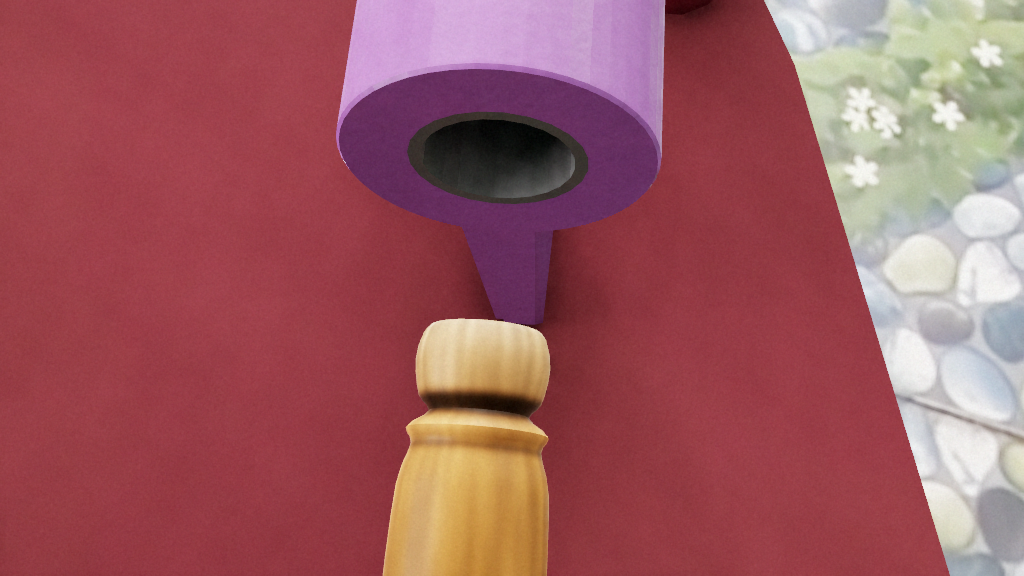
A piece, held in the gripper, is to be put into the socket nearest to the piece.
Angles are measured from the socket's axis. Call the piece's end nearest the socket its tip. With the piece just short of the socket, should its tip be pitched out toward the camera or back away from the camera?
Back away from the camera

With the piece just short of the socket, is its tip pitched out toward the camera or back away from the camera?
Out toward the camera

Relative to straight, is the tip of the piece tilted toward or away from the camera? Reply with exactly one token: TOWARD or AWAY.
TOWARD

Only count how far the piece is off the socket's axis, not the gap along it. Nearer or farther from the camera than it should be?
nearer
